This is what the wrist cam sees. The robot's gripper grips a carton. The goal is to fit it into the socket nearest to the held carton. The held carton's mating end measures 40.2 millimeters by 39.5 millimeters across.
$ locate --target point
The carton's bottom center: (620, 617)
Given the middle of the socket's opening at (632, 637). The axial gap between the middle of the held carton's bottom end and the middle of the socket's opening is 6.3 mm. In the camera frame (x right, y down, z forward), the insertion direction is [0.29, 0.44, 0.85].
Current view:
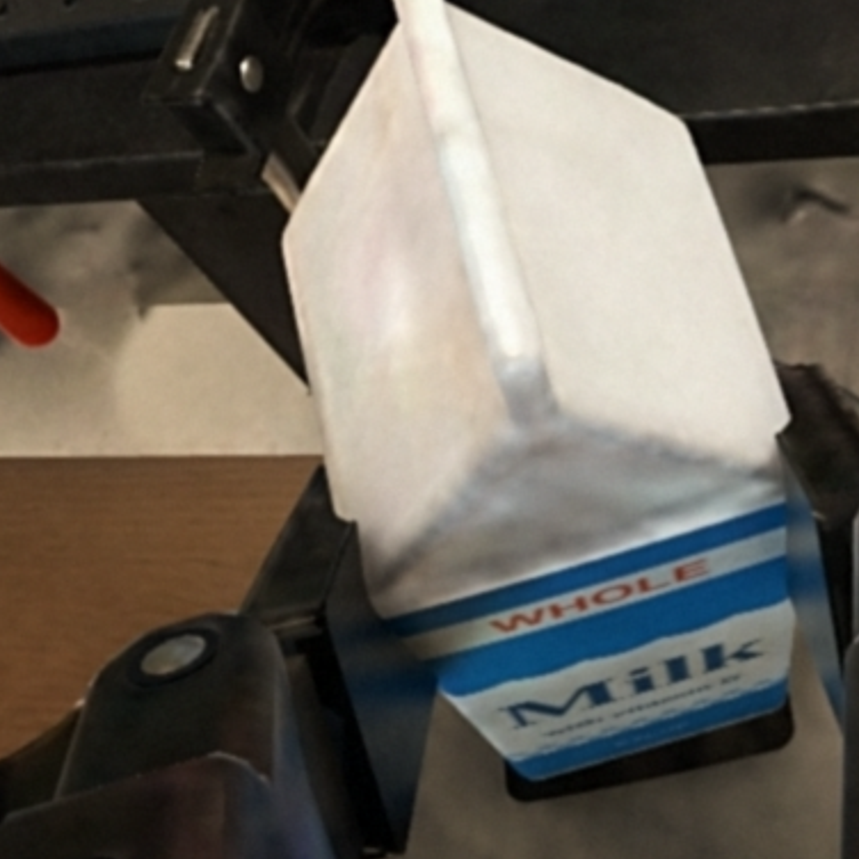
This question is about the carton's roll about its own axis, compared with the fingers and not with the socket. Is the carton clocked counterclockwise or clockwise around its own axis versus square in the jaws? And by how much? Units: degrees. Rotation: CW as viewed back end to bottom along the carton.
counterclockwise, 5 degrees
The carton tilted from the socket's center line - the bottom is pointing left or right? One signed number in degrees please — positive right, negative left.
-10
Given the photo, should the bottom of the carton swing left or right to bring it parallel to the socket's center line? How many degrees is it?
right, 10 degrees
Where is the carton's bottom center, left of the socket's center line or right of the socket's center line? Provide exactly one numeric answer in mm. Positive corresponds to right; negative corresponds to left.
0
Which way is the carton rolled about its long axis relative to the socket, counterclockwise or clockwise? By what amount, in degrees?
counterclockwise, 7 degrees
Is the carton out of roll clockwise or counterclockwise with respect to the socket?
counterclockwise
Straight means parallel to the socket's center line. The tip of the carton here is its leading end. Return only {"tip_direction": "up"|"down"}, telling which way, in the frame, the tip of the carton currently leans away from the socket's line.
{"tip_direction": "up"}
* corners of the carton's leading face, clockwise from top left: (463, 534), (710, 462), (791, 708), (523, 786)
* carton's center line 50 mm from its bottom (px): (569, 476)
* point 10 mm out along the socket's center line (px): (612, 611)
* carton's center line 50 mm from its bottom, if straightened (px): (491, 443)
